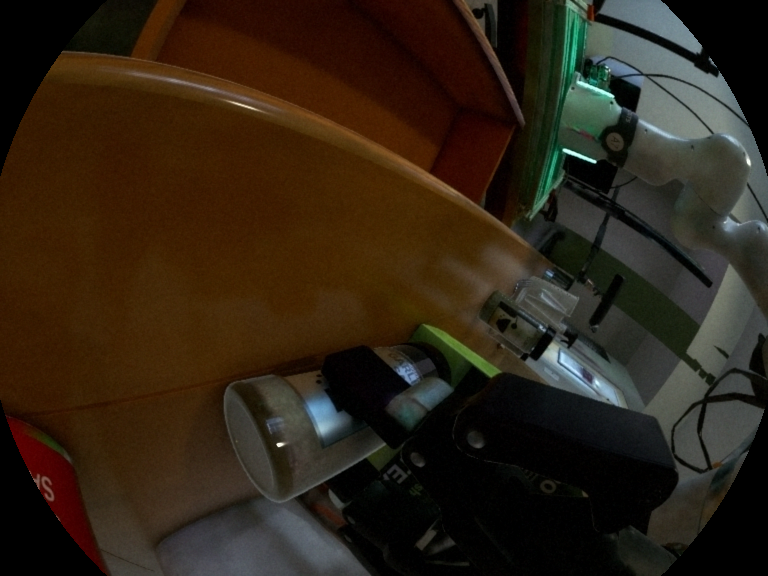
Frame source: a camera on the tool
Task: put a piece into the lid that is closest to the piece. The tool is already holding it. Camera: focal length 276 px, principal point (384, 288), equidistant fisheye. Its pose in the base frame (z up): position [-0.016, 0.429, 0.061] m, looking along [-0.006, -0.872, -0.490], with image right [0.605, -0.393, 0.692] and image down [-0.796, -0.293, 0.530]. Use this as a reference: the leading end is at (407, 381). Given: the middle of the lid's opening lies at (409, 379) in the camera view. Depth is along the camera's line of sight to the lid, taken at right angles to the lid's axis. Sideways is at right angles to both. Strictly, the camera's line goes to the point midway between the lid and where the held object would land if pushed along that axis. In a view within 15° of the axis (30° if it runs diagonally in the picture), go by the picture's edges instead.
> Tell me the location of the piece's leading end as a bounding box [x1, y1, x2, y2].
[378, 345, 440, 415]
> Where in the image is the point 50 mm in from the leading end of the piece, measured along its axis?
(335, 413)
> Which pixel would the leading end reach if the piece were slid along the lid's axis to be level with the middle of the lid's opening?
(421, 374)
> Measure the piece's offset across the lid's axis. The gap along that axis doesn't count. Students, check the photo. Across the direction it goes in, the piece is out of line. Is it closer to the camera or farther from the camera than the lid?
Closer
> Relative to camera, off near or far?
Near
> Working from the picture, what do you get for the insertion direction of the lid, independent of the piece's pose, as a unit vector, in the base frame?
[0.30, -0.96, 0.01]
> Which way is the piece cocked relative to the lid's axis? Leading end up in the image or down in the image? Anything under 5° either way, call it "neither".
neither
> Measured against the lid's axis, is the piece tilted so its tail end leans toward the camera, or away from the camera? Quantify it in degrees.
away, 6°
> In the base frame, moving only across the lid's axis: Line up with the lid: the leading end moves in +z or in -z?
-z
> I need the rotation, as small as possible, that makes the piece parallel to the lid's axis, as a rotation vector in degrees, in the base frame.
[2, 1, -6]
